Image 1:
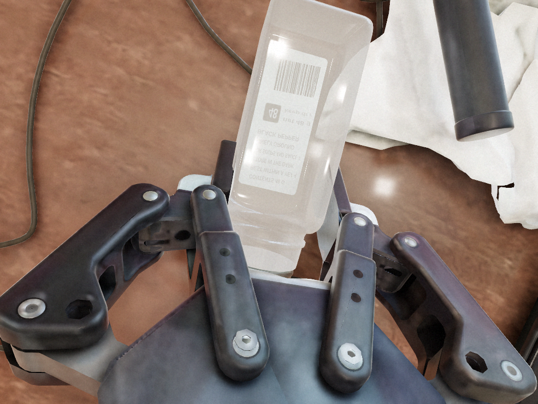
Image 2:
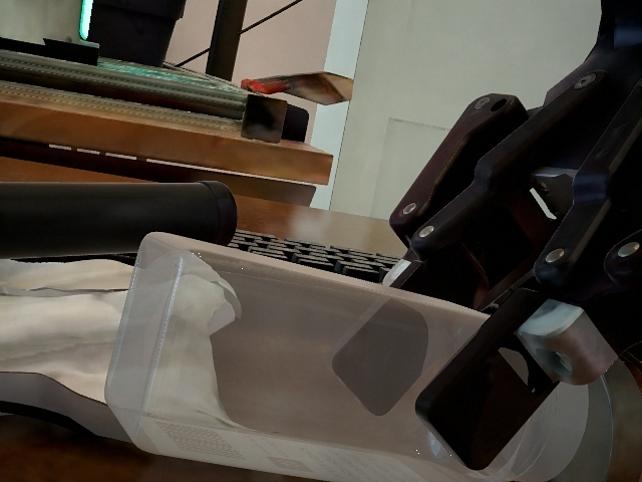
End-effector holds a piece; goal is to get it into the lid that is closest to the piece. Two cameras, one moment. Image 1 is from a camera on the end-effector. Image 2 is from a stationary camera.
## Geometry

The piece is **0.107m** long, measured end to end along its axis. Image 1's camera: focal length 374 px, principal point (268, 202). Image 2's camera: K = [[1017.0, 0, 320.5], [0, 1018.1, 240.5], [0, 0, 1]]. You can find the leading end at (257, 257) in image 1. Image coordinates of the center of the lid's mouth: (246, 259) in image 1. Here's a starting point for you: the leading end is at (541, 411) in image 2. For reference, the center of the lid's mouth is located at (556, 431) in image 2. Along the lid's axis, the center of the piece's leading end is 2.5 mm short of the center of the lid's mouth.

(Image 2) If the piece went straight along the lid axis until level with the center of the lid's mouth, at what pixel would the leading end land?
(550, 412)
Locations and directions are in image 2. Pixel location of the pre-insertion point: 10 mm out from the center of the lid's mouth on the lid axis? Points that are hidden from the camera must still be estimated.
(523, 429)
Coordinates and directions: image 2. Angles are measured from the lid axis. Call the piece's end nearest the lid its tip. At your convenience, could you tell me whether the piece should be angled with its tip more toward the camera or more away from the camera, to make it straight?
Toward
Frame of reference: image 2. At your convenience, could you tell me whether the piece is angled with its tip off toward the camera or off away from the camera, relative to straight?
Away
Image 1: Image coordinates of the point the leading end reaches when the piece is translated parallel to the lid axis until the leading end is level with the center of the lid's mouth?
(256, 263)
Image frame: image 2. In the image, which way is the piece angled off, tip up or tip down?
Tip down
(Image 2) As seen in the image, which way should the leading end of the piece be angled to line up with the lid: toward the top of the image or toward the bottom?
top
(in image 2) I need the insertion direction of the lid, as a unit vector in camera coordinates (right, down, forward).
[0.92, 0.12, 0.37]
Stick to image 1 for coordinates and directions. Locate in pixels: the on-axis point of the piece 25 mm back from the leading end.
(270, 204)
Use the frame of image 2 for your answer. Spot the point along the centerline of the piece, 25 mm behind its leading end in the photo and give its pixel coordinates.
(459, 395)
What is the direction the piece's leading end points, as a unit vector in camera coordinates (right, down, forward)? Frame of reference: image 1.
[-0.23, 0.97, 0.09]
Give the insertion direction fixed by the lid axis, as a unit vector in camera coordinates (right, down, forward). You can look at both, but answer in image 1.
[-0.24, 0.97, -0.01]
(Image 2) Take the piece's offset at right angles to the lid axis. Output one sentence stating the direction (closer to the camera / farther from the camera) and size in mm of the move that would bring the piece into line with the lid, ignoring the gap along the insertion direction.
Move it 3 mm closer to the camera.
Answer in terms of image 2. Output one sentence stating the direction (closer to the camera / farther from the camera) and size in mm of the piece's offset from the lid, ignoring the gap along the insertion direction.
The piece is 3 mm farther from the camera.
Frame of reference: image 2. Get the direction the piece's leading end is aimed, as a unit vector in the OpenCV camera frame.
[0.89, 0.23, 0.39]
